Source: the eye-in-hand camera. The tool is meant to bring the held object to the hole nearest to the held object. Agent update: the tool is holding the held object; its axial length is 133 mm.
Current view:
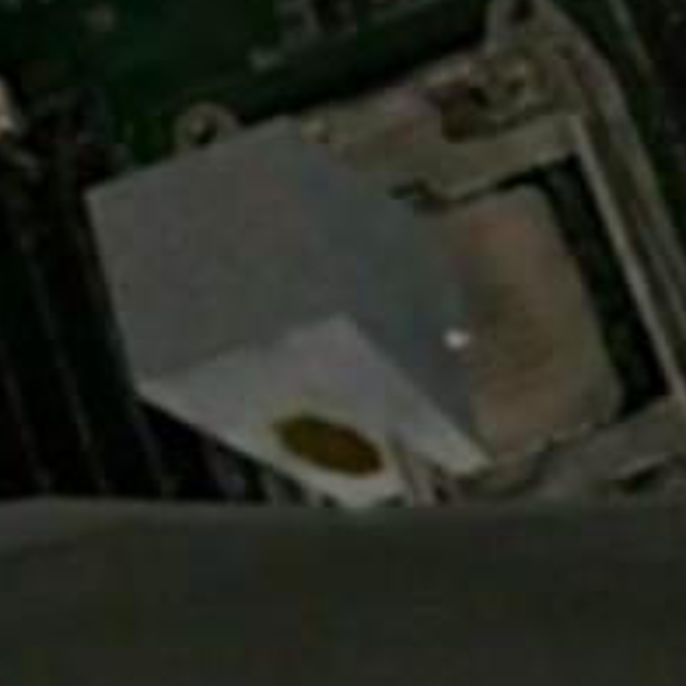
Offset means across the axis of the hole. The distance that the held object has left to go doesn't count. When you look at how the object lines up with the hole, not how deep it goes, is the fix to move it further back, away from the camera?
Yes
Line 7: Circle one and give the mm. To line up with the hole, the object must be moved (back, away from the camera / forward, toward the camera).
Back, away from the camera, 13.9 mm
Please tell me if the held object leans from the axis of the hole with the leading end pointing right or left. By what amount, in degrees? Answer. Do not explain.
6° left
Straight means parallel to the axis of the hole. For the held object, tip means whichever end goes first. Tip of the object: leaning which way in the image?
Left
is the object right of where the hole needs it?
yes
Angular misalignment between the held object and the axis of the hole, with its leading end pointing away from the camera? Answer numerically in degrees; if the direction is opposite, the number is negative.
0
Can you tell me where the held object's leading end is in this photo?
(417, 454)
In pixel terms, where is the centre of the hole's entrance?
(335, 449)
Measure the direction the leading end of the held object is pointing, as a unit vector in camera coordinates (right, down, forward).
[-0.42, -0.81, 0.40]
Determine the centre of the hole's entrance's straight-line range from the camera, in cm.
16.5 cm
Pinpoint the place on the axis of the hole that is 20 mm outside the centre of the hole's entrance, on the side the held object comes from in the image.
(394, 627)
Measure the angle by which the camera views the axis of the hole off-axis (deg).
77
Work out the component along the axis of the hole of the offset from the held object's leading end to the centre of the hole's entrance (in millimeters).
6.2
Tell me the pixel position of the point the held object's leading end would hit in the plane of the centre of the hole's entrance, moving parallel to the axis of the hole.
(397, 396)
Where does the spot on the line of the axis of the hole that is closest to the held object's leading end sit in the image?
(352, 503)
